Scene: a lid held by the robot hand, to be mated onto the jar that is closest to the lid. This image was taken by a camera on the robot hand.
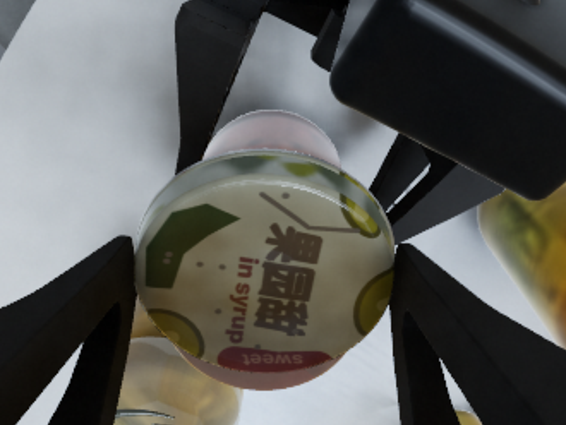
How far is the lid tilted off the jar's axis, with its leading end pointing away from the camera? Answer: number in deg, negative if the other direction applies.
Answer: -9

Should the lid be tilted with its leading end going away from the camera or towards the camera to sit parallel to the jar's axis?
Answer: Away

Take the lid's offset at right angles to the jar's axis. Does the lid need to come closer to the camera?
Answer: No.

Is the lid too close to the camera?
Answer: Yes.

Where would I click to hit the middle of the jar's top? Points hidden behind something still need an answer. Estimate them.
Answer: (260,324)

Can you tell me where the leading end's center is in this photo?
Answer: (264,263)

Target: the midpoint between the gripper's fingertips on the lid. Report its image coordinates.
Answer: (263,264)

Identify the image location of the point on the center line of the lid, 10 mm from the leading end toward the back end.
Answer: (263,291)

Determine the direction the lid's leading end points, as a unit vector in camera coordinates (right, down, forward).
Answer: [0.06, -0.40, 0.91]

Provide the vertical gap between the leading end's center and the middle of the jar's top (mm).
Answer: 8

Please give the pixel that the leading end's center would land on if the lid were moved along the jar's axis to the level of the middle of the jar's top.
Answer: (265,246)

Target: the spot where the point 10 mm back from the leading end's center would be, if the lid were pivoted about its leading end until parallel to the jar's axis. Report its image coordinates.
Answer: (262,285)
